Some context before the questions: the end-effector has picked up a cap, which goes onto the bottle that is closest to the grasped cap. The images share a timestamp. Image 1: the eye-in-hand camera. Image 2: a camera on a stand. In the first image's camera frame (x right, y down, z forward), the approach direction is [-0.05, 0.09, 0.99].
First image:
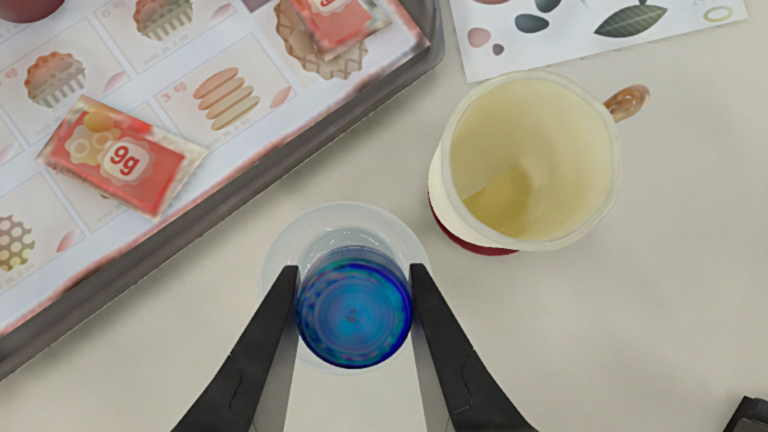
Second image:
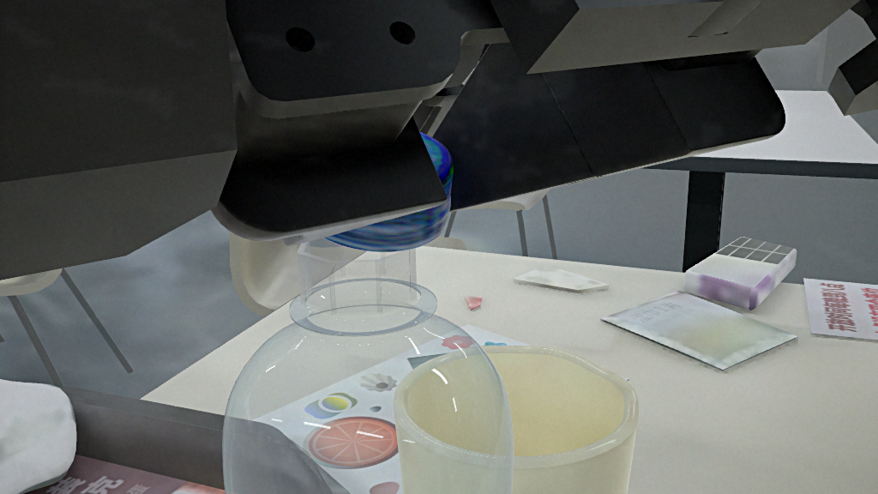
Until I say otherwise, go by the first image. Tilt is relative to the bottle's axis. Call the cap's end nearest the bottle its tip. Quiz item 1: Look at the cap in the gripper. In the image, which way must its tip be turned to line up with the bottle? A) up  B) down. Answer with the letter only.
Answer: B
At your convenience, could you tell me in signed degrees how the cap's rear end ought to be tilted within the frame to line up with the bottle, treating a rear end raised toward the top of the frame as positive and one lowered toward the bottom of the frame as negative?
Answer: +16°
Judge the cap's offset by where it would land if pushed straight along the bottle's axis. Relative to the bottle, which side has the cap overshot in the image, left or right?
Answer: Right
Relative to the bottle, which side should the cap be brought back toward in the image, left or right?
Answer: Left
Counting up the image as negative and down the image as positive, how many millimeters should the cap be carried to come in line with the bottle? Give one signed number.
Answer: -2.0 mm
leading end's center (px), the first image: (355, 297)
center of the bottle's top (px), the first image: (343, 289)
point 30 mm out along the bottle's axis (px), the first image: (341, 294)
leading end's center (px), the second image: (374, 213)
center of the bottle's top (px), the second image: (357, 244)
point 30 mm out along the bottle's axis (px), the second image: (350, 108)
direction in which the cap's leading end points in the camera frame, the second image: [-0.13, 0.85, 0.52]
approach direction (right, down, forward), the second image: [0.02, 0.95, 0.30]
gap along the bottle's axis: 6.8 mm
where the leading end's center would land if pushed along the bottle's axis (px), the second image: (375, 243)
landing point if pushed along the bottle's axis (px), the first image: (355, 295)
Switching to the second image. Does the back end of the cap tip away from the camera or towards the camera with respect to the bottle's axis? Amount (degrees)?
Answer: towards, 15°
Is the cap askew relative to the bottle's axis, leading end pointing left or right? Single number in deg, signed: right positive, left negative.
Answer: -7
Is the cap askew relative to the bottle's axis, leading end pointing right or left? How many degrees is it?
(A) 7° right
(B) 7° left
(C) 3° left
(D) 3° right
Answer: B
